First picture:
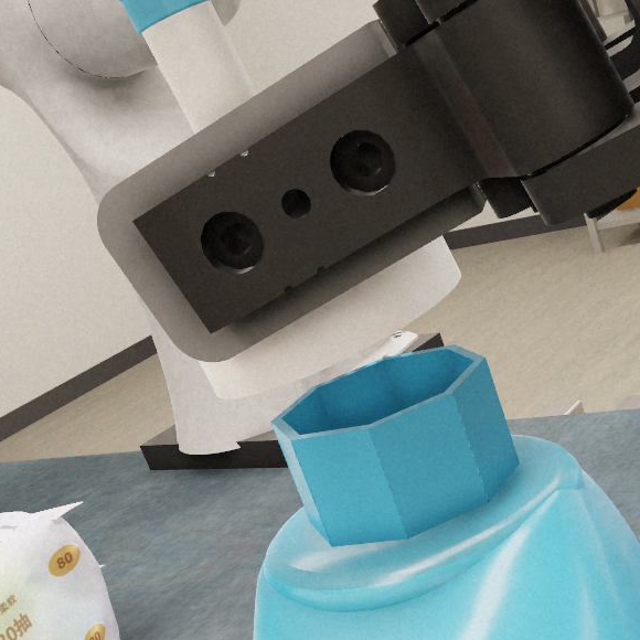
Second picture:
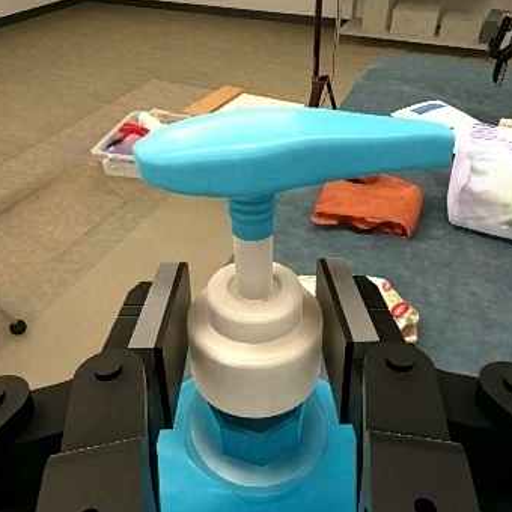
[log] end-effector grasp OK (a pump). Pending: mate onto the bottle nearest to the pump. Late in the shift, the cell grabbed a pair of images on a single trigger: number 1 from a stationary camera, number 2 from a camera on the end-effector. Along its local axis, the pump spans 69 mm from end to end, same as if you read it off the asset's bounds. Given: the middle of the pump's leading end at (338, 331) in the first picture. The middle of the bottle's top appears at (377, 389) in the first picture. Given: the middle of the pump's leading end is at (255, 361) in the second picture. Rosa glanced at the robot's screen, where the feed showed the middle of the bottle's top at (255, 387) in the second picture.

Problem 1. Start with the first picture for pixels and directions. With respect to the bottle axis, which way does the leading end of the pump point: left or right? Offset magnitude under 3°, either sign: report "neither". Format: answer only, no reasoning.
right
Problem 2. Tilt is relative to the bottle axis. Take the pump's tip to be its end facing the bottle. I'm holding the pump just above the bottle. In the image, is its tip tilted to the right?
Yes
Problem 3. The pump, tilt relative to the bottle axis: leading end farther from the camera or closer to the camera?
closer
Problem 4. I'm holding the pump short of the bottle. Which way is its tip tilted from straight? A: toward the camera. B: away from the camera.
A
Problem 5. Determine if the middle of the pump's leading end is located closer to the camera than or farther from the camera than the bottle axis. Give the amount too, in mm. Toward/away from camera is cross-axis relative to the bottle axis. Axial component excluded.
farther, 0.8 mm
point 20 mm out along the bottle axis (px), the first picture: (325, 247)
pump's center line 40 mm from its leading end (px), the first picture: (188, 40)
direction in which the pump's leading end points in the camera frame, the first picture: [0.41, 0.86, 0.31]
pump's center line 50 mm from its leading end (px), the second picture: (252, 202)
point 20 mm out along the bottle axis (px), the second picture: (254, 343)
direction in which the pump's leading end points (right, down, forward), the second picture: [0.02, 0.86, 0.51]
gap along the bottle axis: 9.0 mm
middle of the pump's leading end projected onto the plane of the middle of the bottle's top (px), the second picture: (256, 380)
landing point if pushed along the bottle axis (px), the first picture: (361, 393)
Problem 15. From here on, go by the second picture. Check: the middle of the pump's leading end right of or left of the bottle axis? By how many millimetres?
right, 0.3 mm
